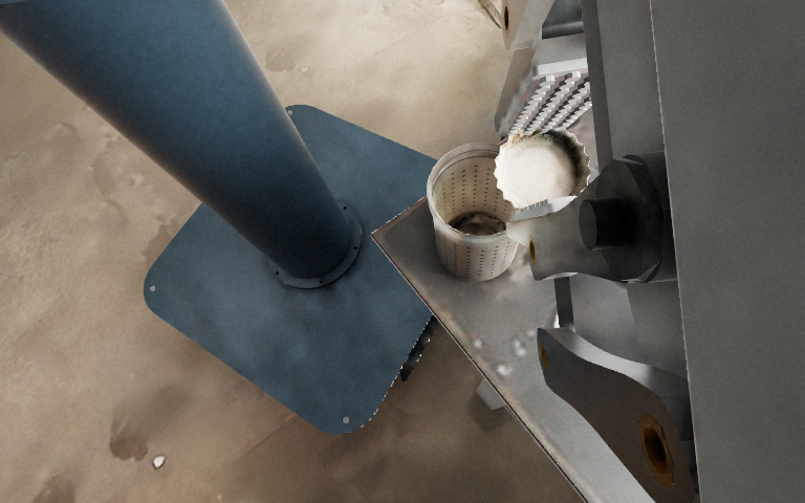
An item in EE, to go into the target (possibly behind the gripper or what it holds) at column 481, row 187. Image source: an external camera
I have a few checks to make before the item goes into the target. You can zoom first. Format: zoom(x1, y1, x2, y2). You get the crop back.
zoom(370, 0, 690, 320)
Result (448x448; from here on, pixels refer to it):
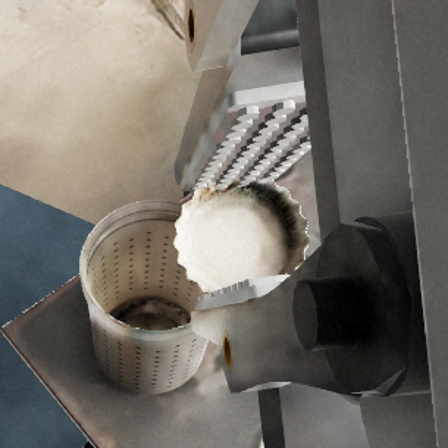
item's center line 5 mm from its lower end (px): (239, 237)
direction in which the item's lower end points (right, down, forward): [0.11, -0.04, 0.99]
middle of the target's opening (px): (155, 262)
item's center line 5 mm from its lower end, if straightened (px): (239, 229)
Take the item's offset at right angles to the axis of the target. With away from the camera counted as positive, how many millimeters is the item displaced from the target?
5 mm
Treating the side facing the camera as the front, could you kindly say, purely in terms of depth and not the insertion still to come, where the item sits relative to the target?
Behind it
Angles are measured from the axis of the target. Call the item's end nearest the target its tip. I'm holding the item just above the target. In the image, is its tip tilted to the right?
No
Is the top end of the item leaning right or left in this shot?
Right.
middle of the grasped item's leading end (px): (235, 241)
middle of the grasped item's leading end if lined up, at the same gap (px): (157, 246)
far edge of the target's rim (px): (169, 201)
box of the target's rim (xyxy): [82, 200, 232, 330]
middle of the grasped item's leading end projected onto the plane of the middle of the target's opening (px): (230, 258)
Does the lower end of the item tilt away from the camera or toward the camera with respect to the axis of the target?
away
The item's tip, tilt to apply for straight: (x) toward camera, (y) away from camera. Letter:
x
